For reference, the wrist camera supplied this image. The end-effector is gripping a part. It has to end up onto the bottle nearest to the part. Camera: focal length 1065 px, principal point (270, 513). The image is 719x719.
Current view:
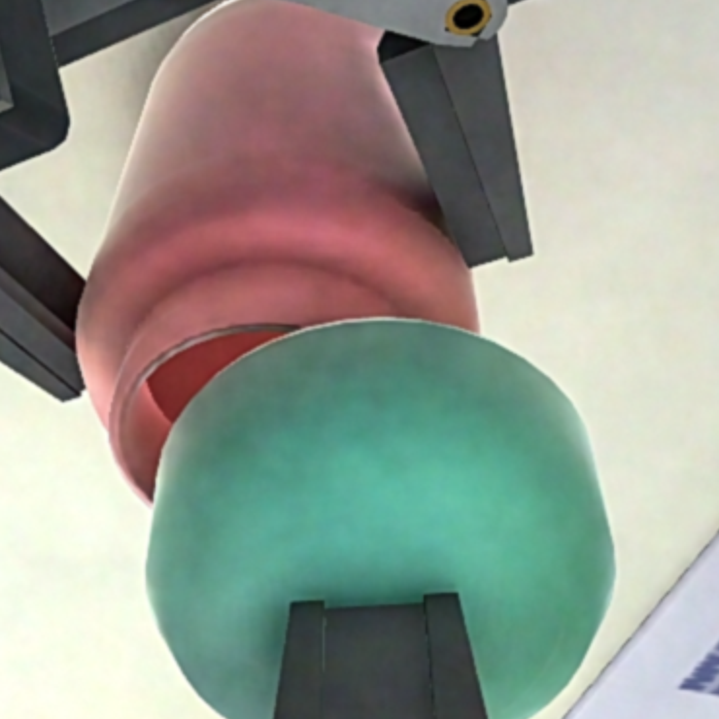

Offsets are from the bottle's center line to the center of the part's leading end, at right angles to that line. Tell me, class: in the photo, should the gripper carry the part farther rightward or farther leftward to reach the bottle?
It should carry it farther leftward.

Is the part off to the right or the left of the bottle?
It's off to the right.

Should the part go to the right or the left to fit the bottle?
It should go to the left.

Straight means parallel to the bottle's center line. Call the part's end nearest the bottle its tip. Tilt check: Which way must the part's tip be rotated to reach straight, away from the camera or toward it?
The tip must be rotated 4° toward the camera.

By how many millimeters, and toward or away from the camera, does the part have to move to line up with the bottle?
2.1 mm toward the camera.

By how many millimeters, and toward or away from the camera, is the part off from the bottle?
2.1 mm away from the camera.

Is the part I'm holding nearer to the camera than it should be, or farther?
It's farther than it should be.
